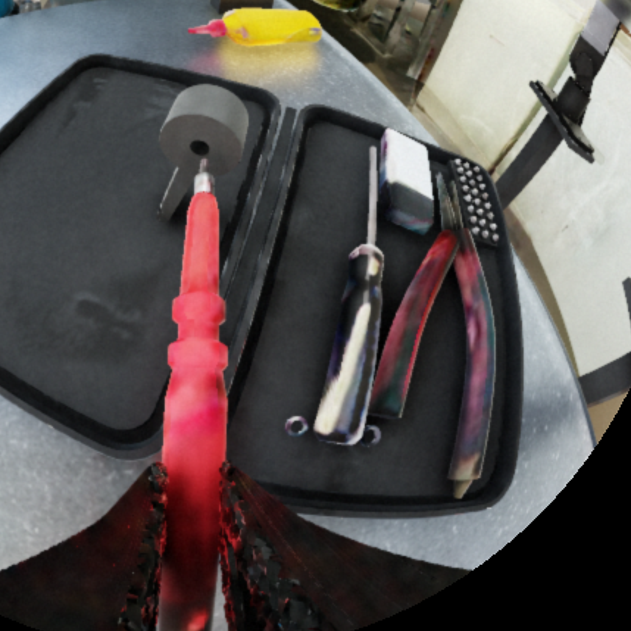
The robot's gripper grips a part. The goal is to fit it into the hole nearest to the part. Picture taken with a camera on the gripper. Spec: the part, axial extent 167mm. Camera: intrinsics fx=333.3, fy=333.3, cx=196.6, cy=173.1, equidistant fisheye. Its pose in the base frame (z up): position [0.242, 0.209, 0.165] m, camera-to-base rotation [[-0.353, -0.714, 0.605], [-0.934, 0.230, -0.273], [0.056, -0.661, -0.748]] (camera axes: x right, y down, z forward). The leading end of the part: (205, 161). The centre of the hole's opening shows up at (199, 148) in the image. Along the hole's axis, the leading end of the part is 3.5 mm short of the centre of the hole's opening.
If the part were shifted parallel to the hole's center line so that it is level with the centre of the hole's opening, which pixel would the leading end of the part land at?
(207, 154)
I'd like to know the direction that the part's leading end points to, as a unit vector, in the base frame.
[0.92, -0.39, 0.00]
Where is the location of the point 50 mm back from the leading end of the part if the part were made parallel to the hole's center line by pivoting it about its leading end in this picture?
(166, 284)
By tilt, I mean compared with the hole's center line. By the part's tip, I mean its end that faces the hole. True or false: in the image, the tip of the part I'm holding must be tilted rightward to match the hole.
True
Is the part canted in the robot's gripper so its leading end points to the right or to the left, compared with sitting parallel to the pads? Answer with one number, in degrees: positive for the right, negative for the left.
1
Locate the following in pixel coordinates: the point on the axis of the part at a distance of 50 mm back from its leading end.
(200, 289)
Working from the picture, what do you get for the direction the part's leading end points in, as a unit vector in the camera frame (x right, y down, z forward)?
[0.04, -0.75, 0.66]
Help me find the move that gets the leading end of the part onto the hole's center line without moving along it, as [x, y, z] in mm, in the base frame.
[1.7, 2.5, 2.6]
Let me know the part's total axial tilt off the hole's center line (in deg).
11°
